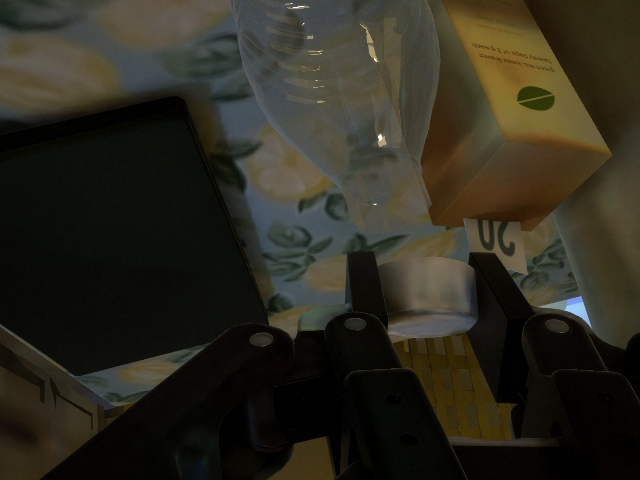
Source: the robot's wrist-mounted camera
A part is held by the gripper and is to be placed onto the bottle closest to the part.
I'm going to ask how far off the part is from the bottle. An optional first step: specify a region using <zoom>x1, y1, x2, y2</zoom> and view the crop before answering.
<zoom>280, 160, 540, 420</zoom>
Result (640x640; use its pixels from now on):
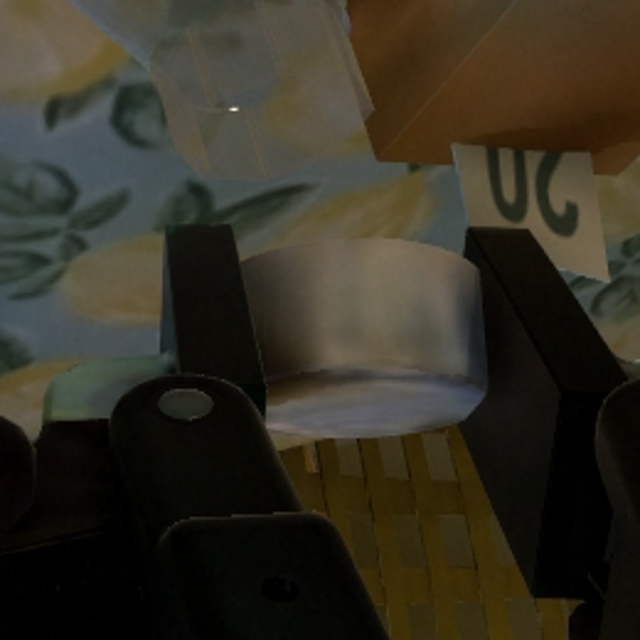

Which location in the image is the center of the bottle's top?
(274,127)

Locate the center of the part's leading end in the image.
(347,280)

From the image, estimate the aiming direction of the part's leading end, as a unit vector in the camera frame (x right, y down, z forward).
[0.01, -0.93, 0.38]

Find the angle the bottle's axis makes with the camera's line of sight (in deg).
59.1 degrees

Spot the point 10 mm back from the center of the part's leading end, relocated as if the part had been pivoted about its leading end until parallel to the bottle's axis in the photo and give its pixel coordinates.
(374,364)

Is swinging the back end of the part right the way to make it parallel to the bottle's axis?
yes

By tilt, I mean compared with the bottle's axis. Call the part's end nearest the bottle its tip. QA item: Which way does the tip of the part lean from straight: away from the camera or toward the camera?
The tip leans 5.3° toward the camera.

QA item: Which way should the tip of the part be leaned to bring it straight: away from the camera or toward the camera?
The tip should be leaned 5.3° away from the camera.
